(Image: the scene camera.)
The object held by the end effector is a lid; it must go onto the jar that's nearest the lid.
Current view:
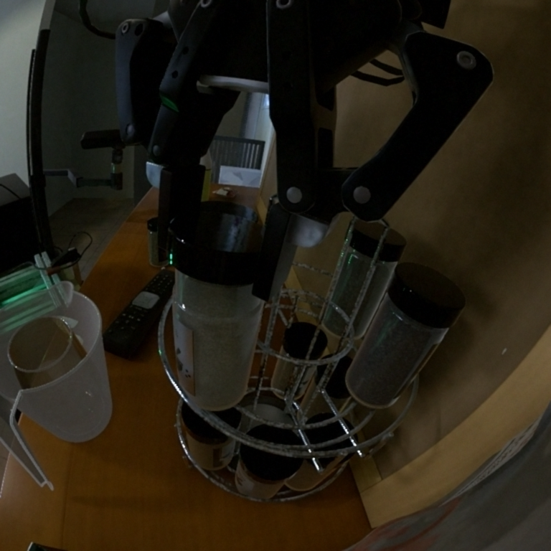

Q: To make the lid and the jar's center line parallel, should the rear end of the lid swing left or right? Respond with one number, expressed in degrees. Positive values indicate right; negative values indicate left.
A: -4.3
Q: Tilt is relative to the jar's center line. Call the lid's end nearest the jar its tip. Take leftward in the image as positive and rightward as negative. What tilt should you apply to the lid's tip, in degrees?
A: -4.3°
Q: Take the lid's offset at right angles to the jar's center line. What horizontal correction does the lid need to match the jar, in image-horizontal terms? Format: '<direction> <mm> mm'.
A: right 1.2 mm
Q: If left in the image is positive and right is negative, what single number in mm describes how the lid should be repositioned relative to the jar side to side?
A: -1.2 mm
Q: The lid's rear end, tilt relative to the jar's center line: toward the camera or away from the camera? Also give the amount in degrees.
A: Away, 3.3 degrees
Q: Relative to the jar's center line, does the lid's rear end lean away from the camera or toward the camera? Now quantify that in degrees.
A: Away, 3.3 degrees
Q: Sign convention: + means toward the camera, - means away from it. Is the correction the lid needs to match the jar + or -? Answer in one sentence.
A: The correction is +.
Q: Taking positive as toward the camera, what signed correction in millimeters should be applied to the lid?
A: +1.9 mm
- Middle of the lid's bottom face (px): (219, 256)
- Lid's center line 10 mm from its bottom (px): (223, 235)
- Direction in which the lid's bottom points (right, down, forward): [-0.24, 0.86, 0.45]
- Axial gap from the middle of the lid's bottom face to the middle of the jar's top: 0.0152 m
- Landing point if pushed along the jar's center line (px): (216, 286)
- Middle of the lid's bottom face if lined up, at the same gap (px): (221, 259)
